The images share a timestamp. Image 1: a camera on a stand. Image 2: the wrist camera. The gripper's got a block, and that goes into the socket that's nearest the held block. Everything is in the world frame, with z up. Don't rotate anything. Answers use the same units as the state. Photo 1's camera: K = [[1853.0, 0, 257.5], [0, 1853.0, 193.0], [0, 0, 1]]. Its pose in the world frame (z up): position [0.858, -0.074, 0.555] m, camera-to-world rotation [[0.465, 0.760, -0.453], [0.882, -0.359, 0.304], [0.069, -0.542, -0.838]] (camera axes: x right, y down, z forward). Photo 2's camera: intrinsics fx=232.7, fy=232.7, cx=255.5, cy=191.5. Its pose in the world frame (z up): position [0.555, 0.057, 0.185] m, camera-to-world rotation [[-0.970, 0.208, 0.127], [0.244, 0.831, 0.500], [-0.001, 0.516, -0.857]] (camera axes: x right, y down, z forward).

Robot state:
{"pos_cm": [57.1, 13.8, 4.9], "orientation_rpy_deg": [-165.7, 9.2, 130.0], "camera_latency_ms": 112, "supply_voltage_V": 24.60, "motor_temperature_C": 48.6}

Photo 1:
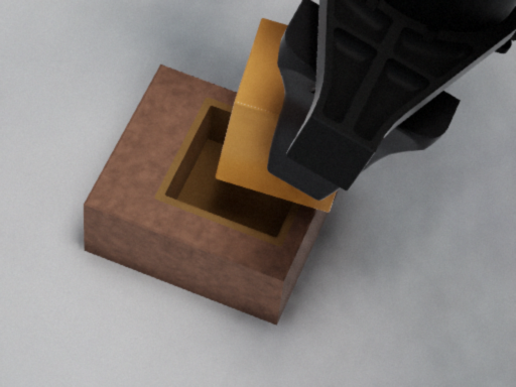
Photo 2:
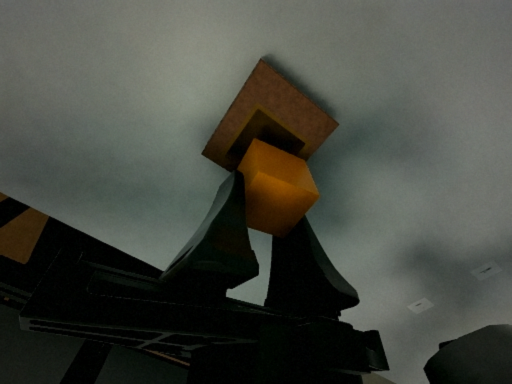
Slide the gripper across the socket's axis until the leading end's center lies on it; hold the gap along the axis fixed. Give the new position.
[56.9, 12.4, 4.9]
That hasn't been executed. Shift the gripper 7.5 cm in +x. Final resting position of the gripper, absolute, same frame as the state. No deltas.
[64.6, 13.8, 4.9]
